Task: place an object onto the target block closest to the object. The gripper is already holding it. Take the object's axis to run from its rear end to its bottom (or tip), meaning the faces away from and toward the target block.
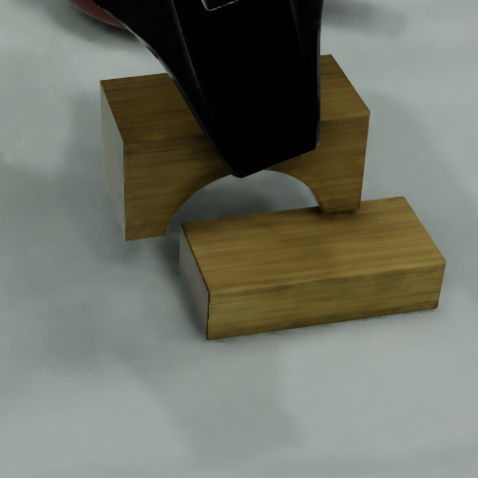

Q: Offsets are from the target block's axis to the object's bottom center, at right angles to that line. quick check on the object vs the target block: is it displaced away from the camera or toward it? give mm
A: away from the camera, 16 mm
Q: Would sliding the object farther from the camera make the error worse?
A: Yes
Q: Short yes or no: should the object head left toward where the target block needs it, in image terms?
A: No
